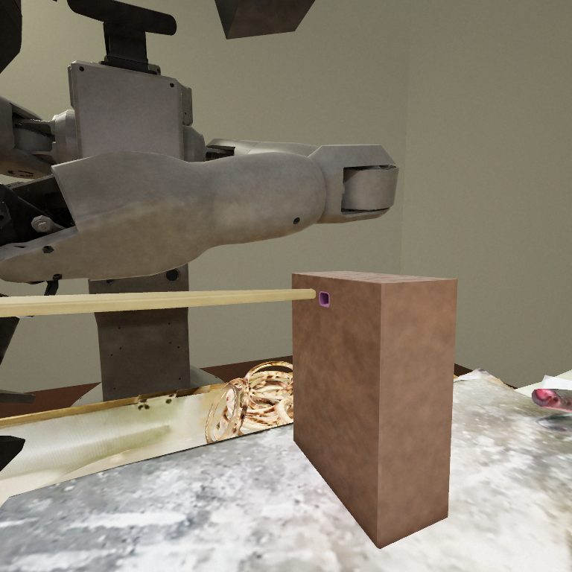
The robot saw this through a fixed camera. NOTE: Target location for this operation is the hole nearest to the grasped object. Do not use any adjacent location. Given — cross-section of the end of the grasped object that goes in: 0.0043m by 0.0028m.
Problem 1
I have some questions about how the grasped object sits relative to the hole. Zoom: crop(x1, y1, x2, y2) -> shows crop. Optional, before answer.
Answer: crop(220, 230, 360, 370)
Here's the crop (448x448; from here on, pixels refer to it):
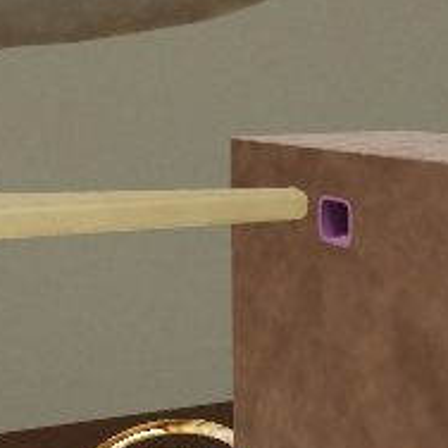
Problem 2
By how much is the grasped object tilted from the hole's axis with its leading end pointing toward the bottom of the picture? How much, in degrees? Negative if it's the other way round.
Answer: +1
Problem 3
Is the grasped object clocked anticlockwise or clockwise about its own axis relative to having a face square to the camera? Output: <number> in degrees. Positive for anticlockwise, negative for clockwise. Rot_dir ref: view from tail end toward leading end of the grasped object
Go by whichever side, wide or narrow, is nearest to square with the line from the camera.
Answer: -14
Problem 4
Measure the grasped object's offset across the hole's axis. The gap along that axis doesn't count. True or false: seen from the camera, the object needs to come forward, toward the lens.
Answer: False
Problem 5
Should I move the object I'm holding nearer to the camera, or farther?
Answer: I should move it farther.
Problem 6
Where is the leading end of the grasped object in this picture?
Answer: [301, 203]
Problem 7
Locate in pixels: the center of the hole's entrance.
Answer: [334, 220]
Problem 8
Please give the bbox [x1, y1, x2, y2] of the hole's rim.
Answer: [321, 198, 349, 244]
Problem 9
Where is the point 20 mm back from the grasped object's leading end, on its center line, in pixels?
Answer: [95, 211]
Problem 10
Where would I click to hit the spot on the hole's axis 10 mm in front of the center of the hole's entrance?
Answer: [243, 227]
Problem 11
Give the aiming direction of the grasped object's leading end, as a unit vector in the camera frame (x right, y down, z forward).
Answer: [0.92, -0.03, 0.39]
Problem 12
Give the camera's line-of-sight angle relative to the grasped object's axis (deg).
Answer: 62 degrees
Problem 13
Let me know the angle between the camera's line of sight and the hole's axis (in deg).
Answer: 60 degrees
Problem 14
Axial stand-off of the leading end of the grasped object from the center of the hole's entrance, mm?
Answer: 5.8 mm
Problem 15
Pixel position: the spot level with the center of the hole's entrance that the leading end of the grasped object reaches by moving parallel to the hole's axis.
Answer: [354, 199]
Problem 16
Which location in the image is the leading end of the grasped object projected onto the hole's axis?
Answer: [282, 224]
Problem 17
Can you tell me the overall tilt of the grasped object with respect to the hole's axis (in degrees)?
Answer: 1 degree
